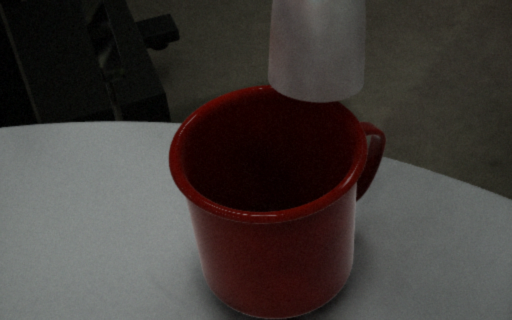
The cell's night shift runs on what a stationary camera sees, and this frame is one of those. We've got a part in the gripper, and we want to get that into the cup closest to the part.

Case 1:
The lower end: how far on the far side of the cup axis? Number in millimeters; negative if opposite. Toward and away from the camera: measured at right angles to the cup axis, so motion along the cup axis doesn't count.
+28.8

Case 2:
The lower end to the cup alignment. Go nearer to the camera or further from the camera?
Nearer

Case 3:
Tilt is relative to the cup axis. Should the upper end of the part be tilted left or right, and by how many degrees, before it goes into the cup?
Left, 6 degrees

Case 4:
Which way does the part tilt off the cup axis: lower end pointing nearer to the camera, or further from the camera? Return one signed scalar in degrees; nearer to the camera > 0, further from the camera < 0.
+11

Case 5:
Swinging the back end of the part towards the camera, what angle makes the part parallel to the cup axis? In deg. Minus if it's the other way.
+11

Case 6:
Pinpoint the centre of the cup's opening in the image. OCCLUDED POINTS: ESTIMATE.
[266, 145]

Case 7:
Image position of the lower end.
[315, 80]

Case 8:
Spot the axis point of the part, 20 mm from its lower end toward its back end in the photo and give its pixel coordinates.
[318, 41]

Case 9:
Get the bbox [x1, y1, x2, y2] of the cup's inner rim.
[177, 89, 356, 210]

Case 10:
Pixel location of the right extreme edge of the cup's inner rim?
[357, 139]

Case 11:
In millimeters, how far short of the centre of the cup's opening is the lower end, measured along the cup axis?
13.3 mm

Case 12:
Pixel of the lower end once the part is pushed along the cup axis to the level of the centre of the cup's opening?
[316, 102]
